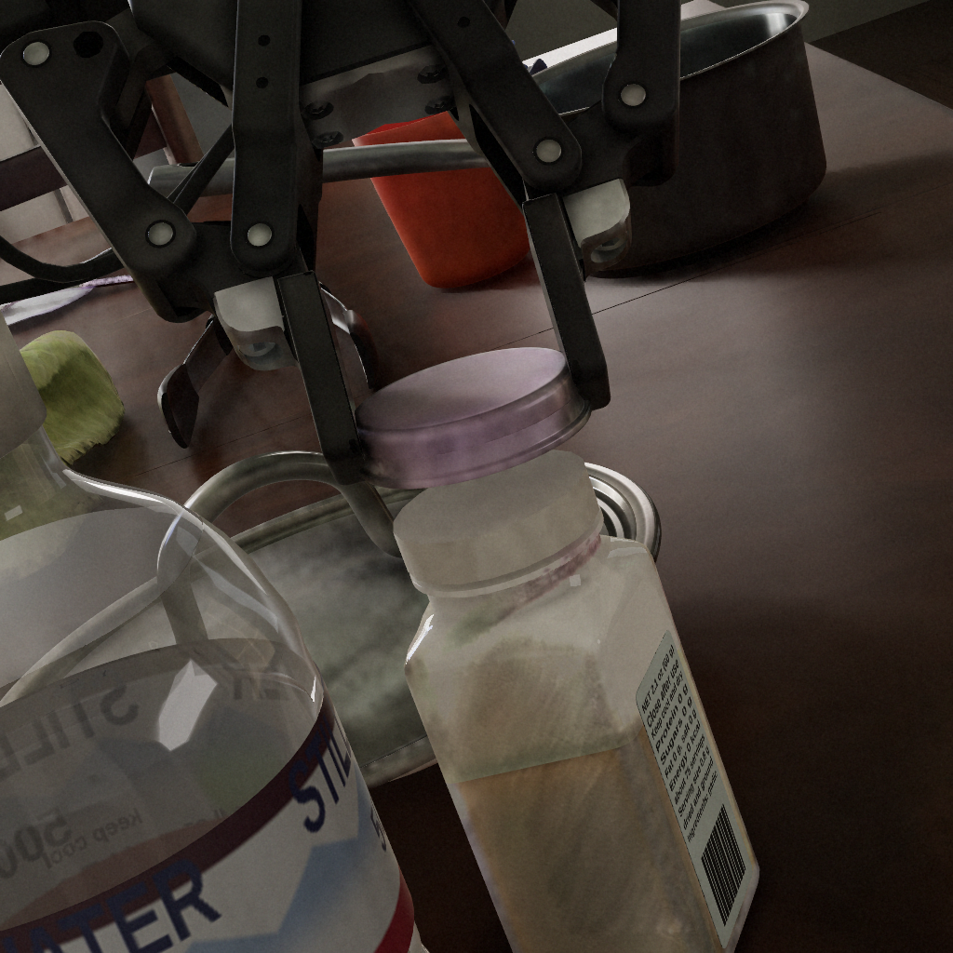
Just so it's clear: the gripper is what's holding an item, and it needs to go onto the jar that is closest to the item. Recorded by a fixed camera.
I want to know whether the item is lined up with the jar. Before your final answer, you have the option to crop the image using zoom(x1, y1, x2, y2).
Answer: zoom(330, 230, 780, 680)
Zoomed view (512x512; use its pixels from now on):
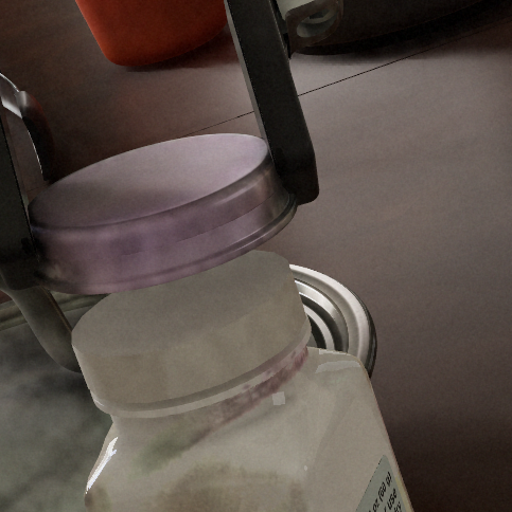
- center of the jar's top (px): [180, 301]
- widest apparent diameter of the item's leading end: 273 px
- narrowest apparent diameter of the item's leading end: 83 px
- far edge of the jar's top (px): [167, 266]
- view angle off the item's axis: 72 degrees
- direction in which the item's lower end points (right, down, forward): [0.27, 0.91, 0.32]
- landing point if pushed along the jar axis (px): [189, 306]
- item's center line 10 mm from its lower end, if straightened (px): [145, 185]
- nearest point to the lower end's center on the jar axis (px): [156, 235]
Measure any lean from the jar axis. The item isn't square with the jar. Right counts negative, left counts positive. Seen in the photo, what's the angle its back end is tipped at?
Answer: -3°
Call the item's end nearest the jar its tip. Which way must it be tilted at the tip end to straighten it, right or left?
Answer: right
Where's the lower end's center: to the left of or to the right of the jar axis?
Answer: right
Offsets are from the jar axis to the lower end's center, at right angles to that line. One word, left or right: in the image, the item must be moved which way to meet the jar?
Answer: left
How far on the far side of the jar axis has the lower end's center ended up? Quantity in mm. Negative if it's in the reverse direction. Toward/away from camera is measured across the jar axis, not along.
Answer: -4
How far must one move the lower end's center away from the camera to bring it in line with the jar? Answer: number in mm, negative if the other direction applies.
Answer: 4
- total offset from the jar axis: 4 mm
